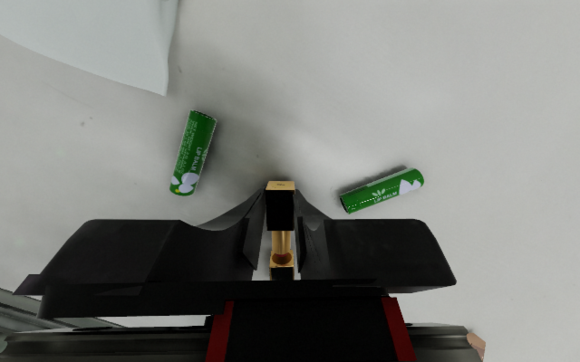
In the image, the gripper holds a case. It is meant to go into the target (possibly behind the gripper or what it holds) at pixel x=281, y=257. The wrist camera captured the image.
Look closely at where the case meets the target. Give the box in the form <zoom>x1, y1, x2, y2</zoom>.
<zoom>210, 190, 320, 300</zoom>
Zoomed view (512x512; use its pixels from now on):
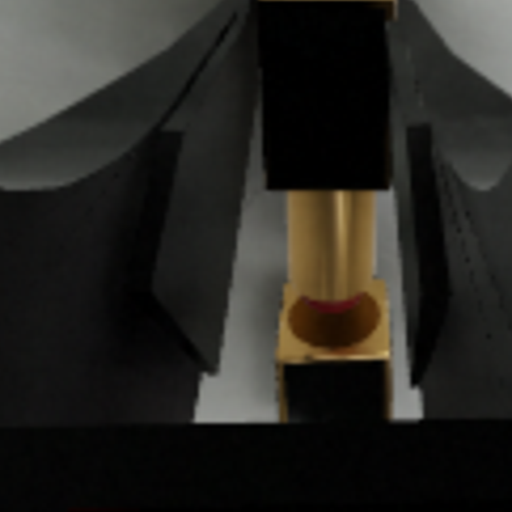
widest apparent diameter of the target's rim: 93 px
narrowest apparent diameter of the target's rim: 64 px
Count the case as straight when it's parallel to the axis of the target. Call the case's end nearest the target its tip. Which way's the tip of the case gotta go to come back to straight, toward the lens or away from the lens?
Toward
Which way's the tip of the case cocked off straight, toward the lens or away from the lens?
Away
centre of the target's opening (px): (334, 315)
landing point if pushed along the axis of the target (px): (332, 325)
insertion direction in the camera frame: [0.02, 0.96, 0.27]
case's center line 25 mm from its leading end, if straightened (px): (328, 184)
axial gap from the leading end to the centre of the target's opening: 7.9 mm
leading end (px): (331, 293)
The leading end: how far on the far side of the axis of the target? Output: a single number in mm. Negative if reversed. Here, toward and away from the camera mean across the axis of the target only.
-3.1
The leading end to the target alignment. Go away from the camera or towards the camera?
away
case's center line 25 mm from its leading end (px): (331, 186)
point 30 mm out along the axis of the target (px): (329, 188)
